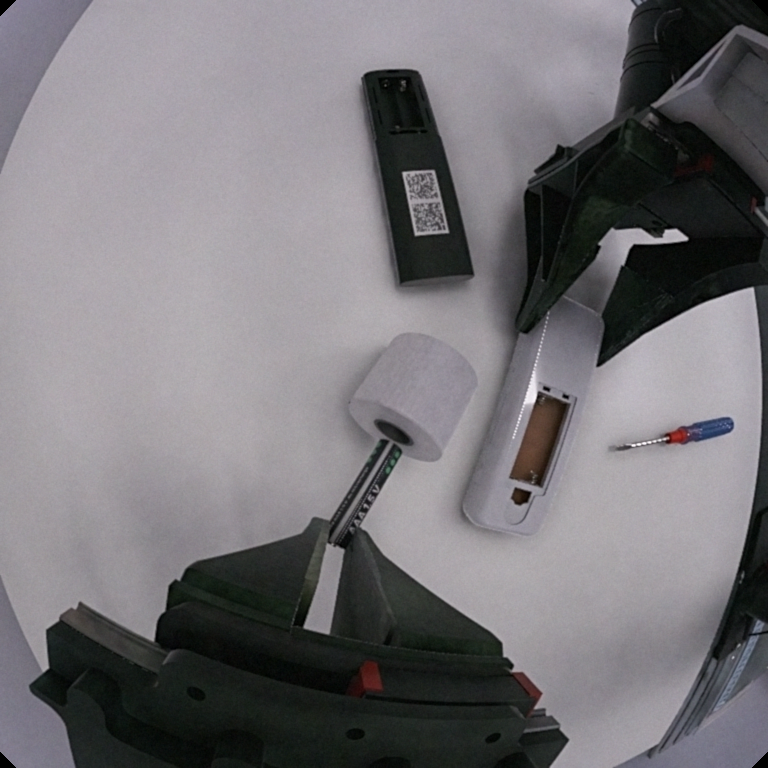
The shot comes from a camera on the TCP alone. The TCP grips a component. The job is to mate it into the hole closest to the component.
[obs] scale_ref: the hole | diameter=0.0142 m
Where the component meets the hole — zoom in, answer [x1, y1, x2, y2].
[310, 420, 450, 560]
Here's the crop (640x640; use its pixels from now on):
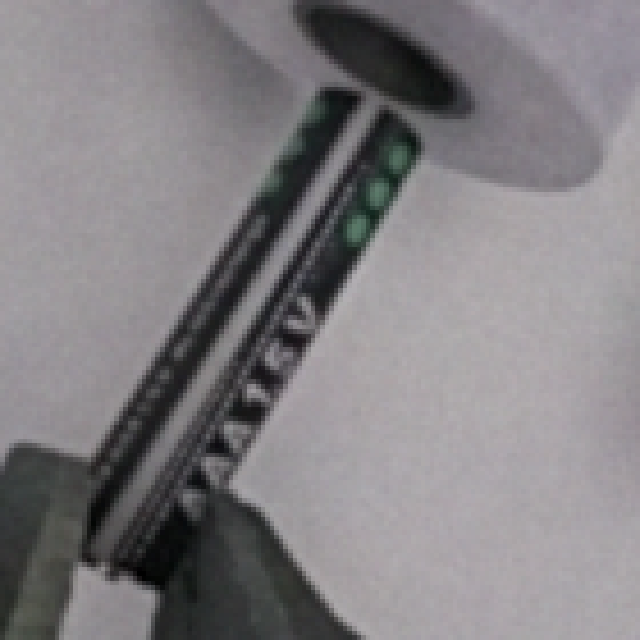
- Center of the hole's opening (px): (381, 58)
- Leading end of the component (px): (372, 116)
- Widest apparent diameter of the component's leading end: 122 px
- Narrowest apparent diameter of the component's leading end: 41 px
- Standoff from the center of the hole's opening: 3.0 mm
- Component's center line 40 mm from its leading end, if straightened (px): (117, 524)
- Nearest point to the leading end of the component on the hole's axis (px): (363, 88)
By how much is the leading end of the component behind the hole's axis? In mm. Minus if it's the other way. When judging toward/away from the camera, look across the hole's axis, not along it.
+5.3
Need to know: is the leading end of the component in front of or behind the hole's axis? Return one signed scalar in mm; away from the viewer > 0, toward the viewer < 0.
+5.3
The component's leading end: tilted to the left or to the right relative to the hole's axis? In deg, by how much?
Left, 1 degree
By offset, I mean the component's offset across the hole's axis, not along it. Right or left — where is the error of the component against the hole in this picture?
Right
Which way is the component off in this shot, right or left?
It's off to the right.
